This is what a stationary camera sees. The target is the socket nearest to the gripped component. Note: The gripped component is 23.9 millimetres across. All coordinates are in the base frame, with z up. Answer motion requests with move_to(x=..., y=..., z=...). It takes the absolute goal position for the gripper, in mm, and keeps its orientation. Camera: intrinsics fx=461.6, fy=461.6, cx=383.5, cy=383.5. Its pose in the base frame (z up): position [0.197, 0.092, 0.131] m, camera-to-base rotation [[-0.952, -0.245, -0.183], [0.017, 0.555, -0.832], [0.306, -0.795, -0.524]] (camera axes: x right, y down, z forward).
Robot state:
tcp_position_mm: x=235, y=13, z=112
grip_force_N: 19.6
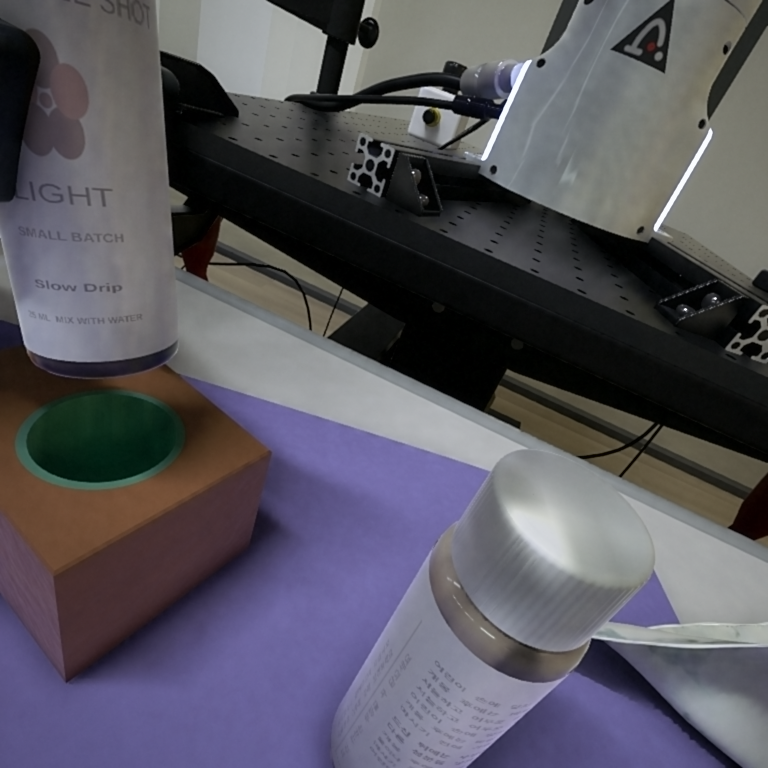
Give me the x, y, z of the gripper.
x=235, y=13, z=112
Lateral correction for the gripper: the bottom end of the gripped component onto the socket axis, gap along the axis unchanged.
move_to(x=236, y=13, z=112)
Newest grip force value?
19.6 N
